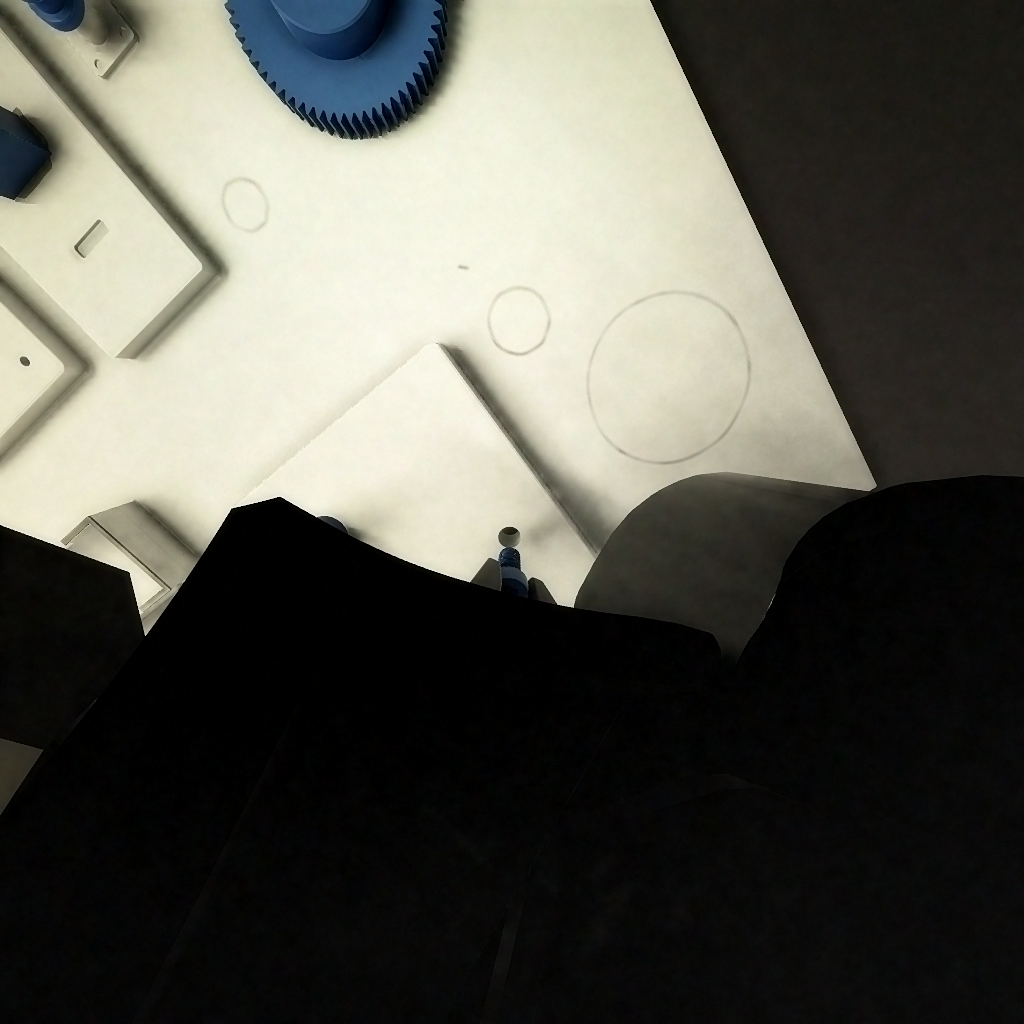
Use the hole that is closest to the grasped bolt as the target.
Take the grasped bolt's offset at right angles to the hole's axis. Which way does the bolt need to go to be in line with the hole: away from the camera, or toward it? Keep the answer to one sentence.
It needs to go toward the camera.
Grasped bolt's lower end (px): [509, 556]
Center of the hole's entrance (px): [509, 537]
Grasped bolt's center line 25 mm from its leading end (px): [508, 590]
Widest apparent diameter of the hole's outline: 22 px
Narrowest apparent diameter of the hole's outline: 21 px
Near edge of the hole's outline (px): [509, 526]
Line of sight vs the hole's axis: 22°
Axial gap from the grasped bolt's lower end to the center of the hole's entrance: 10.7 mm
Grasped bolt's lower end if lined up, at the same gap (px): [509, 548]
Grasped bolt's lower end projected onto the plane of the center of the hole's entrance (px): [509, 545]
